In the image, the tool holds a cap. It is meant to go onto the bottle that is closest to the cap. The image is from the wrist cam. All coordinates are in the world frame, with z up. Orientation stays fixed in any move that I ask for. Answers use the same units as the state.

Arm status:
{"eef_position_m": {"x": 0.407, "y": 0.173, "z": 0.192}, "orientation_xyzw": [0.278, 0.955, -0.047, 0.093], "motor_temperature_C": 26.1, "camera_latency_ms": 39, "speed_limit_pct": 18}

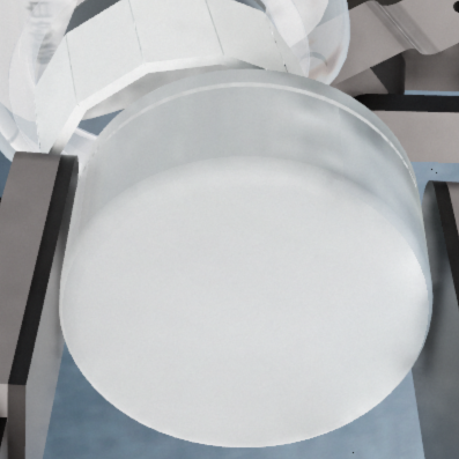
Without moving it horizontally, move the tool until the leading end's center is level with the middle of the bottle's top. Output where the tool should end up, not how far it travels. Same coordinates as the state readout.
{"x": 0.407, "y": 0.173, "z": 0.186}
